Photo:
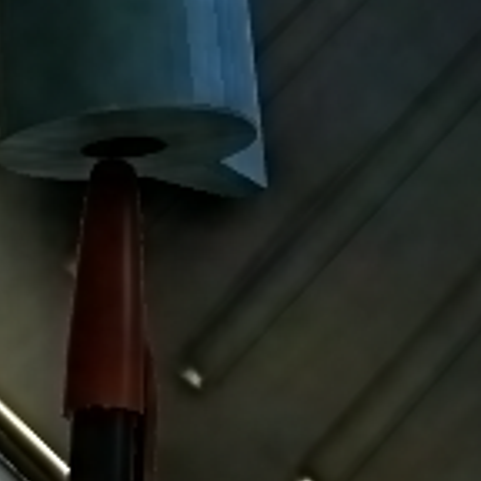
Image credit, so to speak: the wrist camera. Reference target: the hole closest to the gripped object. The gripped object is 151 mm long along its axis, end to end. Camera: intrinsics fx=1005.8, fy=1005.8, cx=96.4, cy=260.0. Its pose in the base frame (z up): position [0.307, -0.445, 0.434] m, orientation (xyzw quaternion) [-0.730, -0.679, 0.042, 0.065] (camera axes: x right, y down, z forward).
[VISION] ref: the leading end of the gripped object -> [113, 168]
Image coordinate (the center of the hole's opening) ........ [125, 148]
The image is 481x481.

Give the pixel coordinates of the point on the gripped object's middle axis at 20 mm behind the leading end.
[107, 296]
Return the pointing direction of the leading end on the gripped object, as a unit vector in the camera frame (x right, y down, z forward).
[0.05, -0.92, 0.38]
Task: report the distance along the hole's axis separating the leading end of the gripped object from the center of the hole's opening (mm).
2.3
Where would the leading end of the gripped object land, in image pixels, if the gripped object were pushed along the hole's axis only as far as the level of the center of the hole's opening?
[112, 153]
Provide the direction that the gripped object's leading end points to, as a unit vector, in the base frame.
[-0.96, 0.12, -0.23]
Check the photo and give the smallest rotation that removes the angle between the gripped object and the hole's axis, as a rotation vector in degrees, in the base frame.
[0, 13, 7]
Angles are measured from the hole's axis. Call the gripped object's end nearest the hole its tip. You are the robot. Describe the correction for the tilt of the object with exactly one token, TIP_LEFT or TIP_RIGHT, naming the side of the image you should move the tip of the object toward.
TIP_LEFT
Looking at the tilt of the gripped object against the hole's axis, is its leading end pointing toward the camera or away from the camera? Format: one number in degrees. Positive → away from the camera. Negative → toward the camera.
13.9
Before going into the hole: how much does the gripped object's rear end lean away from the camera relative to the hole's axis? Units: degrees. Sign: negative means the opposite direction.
-13.9
